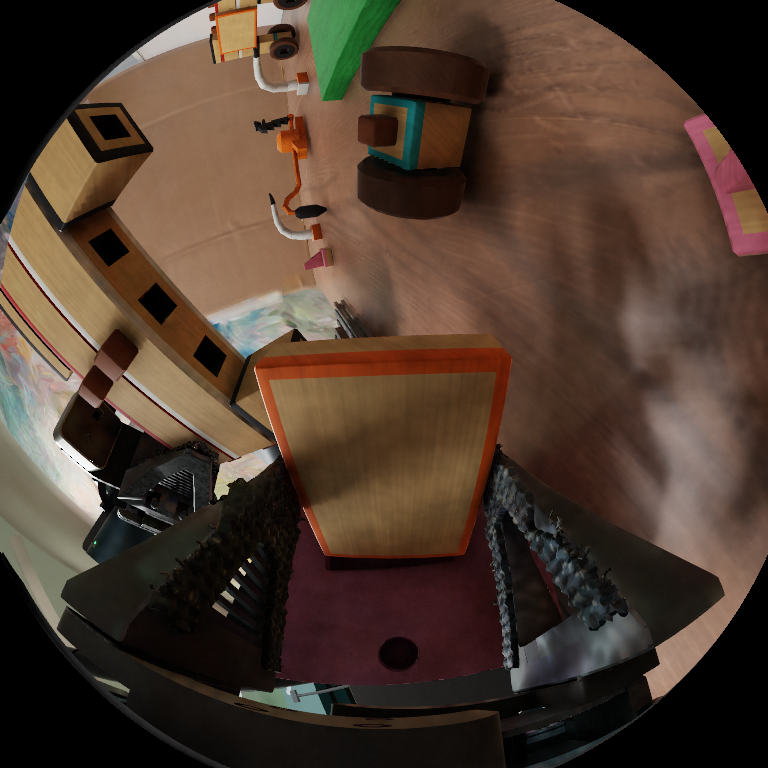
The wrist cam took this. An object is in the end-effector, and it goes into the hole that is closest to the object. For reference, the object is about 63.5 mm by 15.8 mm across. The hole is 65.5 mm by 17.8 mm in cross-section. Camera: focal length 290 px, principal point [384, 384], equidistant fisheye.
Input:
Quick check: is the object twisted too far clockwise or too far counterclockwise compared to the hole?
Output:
clockwise
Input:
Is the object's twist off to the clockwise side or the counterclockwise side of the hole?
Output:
clockwise
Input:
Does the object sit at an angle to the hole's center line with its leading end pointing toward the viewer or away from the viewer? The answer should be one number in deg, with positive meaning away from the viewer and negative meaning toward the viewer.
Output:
-10.7
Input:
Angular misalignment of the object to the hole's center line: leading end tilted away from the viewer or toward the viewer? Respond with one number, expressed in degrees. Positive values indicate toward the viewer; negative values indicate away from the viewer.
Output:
10.7
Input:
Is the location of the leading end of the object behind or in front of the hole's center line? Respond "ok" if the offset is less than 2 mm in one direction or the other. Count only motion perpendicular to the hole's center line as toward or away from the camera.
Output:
ok
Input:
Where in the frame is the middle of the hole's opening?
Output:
[390, 551]
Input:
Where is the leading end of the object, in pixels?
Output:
[394, 544]
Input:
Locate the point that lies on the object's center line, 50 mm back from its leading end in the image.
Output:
[389, 473]
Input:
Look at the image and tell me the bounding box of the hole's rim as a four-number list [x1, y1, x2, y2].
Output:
[325, 528, 458, 570]
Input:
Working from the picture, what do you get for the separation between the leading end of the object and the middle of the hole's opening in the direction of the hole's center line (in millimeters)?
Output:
12.3 mm
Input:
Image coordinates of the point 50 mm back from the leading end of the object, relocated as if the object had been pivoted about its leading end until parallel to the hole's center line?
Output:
[387, 497]
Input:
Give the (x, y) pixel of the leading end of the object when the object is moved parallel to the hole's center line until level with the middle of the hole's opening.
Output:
[395, 551]
